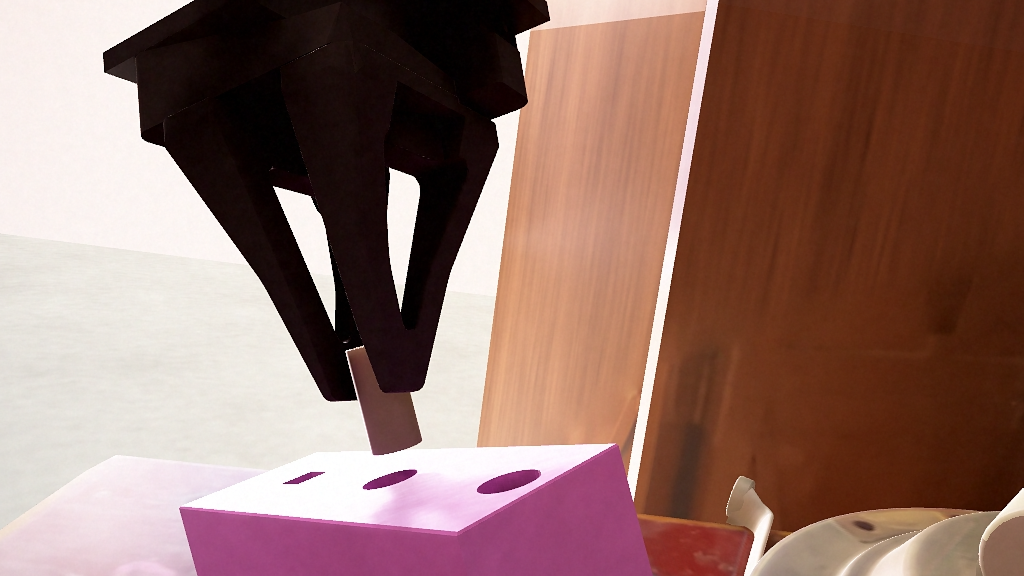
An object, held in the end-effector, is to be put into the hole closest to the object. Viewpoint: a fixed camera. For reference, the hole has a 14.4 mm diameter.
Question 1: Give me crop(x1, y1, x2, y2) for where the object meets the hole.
crop(330, 350, 470, 490)
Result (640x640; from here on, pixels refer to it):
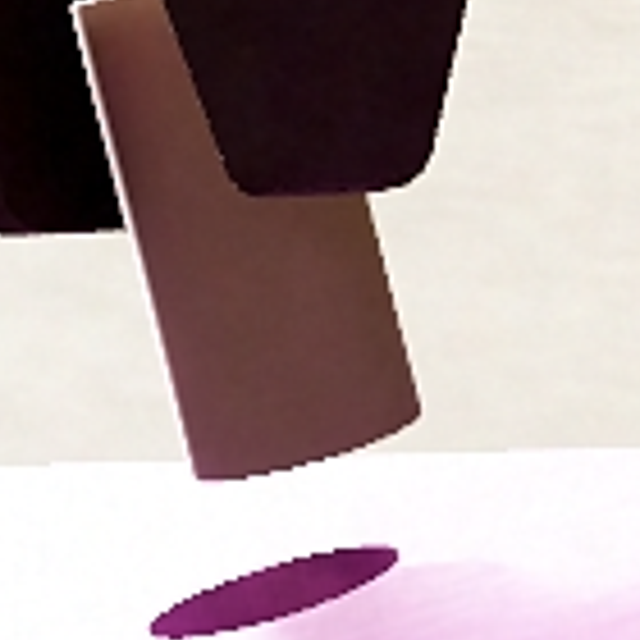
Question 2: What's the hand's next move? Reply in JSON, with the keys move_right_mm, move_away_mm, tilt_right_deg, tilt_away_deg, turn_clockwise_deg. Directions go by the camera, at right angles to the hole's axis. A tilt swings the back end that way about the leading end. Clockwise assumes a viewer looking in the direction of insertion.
{"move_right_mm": -3.8, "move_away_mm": 1.4, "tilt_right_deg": -1, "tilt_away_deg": -1, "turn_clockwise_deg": 0}
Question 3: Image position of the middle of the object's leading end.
(307, 446)
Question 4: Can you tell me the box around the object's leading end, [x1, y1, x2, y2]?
[191, 409, 422, 485]
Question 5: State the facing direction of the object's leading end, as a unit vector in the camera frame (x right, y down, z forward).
[0.25, 0.97, 0.00]
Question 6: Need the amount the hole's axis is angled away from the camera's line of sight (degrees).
78°
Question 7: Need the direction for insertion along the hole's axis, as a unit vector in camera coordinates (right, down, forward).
[0.26, 0.97, 0.02]
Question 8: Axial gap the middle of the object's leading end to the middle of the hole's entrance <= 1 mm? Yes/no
No
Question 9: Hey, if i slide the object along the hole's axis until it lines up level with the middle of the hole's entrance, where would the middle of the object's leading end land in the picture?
(342, 575)
